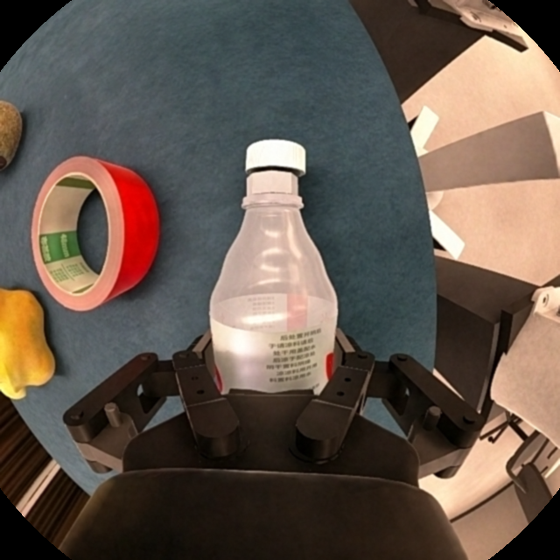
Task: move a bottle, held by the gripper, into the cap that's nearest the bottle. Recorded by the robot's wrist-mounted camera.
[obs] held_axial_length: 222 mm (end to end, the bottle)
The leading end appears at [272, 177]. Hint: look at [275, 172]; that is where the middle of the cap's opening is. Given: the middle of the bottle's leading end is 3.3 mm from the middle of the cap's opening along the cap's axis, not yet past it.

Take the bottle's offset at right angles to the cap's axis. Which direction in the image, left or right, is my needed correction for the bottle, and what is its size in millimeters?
Right, 2 mm
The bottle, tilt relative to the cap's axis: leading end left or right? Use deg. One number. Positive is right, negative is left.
-1.9
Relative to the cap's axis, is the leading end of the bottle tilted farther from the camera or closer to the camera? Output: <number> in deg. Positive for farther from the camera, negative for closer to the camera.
3.7
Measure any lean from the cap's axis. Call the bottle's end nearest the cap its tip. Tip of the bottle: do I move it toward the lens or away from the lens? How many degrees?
Toward the lens, 3.7°
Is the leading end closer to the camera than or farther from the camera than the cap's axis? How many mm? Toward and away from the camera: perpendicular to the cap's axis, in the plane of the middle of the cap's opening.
Can't tell exactly from this view: probably between 9 mm closer and 2 mm farther. A closer look or another angle would help.
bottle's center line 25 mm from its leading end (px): [272, 224]
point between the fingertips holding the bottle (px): [274, 343]
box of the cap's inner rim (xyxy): [249, 166, 301, 177]
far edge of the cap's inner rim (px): [275, 177]
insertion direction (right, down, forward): [0.03, -0.97, -0.23]
